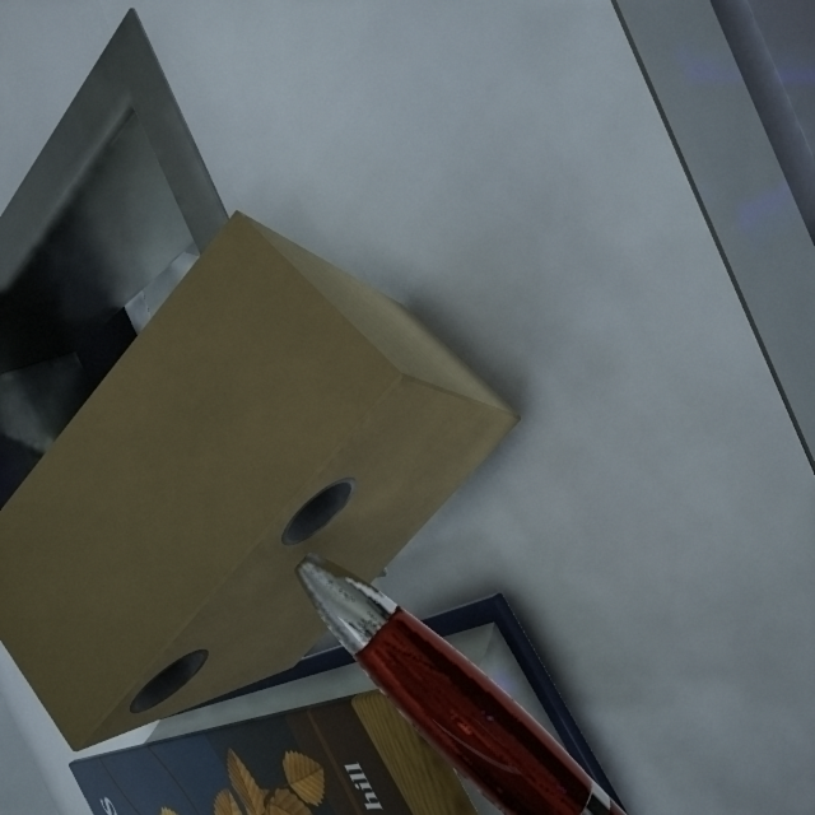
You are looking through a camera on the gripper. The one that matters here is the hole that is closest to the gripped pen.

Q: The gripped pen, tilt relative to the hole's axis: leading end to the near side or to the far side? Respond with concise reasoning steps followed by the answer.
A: If it were straight, the gripped pen would be seen about 73° from end-on
It's seen about 89° from end-on
Its tail end leans 89 - 73 = 16° to the far side, so its leading end points to the near side
Answer: near side

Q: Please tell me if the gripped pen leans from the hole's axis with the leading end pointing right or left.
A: left
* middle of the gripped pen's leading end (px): (301, 560)
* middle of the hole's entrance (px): (319, 511)
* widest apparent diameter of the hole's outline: 83 px
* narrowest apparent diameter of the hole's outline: 26 px
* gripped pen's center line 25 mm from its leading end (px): (423, 676)
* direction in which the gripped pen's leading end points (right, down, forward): [-0.73, -0.68, 0.05]
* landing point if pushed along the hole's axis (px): (286, 542)
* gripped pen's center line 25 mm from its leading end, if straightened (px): (412, 691)
